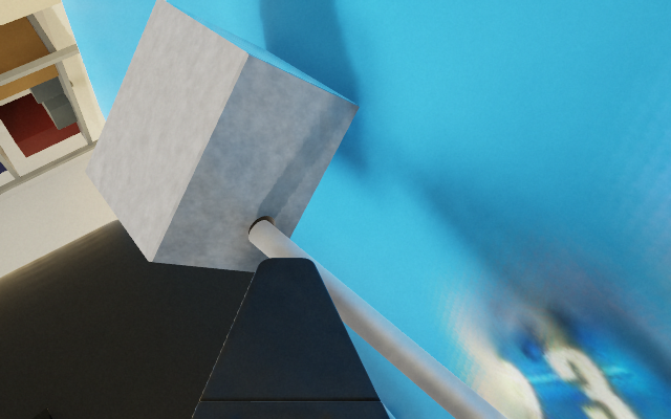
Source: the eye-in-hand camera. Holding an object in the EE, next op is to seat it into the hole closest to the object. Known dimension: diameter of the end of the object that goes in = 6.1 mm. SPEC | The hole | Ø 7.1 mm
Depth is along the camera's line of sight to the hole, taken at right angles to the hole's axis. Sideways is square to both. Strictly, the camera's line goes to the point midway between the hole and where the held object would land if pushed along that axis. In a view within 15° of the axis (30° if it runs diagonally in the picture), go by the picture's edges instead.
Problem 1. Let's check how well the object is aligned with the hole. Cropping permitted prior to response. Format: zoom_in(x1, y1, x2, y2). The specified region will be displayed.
zoom_in(210, 190, 380, 360)
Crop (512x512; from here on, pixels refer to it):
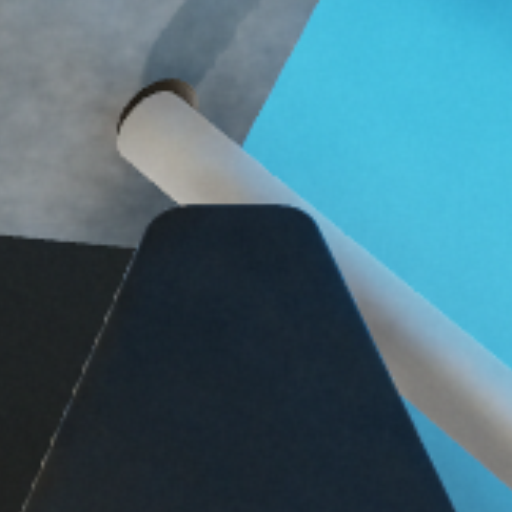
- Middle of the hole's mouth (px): (158, 118)
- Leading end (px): (145, 121)
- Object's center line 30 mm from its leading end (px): (440, 370)
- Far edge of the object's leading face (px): (159, 136)
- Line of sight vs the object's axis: 60°
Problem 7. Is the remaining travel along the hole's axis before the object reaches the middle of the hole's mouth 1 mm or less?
Yes
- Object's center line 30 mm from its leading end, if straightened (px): (386, 362)
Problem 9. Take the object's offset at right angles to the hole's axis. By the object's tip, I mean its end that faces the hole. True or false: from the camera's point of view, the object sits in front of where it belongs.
True
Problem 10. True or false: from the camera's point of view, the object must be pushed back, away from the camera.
True
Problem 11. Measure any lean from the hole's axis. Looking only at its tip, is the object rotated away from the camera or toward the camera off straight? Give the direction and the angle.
Toward the camera, 13°
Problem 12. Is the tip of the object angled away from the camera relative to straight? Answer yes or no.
no
